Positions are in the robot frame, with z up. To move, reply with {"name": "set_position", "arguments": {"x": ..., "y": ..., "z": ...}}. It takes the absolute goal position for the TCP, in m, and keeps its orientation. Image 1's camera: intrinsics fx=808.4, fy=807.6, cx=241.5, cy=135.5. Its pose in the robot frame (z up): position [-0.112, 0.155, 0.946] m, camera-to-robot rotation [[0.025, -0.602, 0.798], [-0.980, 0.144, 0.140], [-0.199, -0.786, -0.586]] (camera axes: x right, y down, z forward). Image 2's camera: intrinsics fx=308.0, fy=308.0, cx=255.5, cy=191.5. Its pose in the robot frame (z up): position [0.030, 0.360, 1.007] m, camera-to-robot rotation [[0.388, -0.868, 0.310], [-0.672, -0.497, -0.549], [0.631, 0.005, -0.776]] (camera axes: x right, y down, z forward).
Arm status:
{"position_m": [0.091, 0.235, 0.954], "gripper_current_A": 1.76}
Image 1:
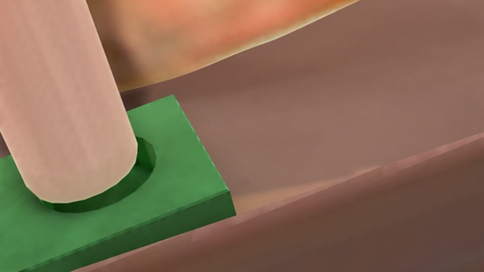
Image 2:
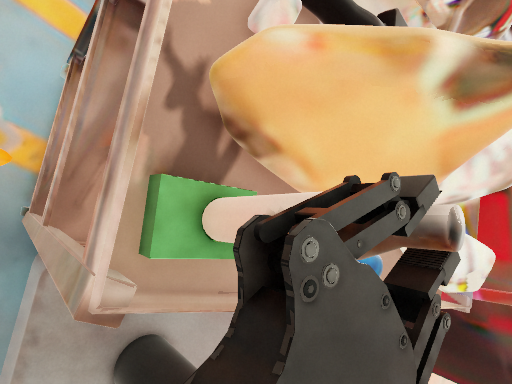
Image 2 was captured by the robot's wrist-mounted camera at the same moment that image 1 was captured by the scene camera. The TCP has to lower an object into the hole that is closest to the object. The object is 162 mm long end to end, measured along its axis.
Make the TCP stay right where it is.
{"name": "set_position", "arguments": {"x": 0.091, "y": 0.235, "z": 0.954}}
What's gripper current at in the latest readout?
1.76 A
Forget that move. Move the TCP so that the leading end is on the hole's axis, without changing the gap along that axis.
{"name": "set_position", "arguments": {"x": 0.092, "y": 0.232, "z": 0.954}}
